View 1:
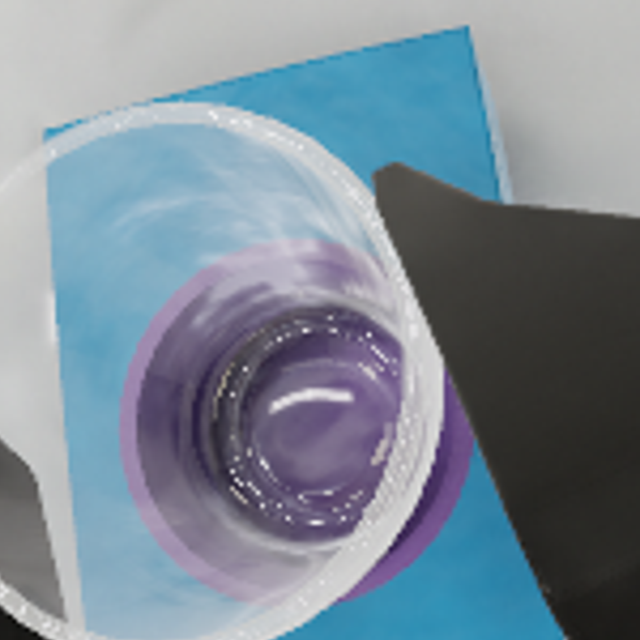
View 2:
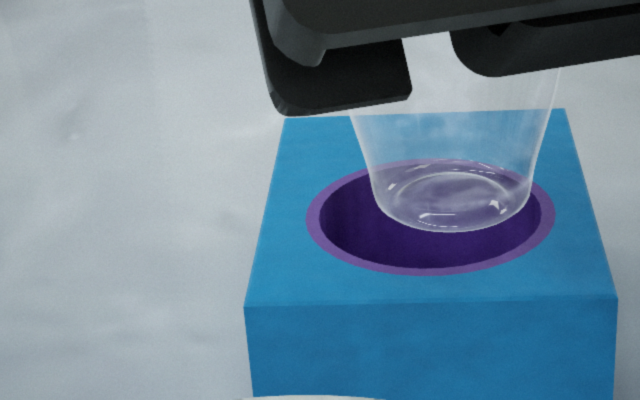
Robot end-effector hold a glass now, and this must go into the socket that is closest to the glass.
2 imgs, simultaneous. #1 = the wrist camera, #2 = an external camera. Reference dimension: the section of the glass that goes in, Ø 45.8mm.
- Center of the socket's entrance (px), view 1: (287, 422)
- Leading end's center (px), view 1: (315, 425)
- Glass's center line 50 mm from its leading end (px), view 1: (174, 382)
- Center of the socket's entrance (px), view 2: (429, 212)
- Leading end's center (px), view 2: (451, 202)
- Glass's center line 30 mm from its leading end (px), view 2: (448, 73)
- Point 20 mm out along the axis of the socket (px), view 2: (426, 129)
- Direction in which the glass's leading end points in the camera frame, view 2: [0.07, 0.89, 0.45]
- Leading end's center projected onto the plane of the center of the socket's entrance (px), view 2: (452, 214)
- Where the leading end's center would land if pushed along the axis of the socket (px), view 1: (321, 426)
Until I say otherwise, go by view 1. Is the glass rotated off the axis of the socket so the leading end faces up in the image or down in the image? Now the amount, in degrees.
Down, 1°
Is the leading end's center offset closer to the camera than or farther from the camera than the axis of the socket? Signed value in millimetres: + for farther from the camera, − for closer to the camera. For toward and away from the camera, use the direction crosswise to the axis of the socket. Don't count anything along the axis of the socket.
-5
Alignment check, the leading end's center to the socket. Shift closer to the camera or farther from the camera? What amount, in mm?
Farther, 5 mm
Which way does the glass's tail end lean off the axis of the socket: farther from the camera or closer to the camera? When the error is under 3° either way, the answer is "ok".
ok
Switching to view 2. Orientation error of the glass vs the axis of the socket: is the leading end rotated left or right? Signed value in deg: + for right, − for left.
0
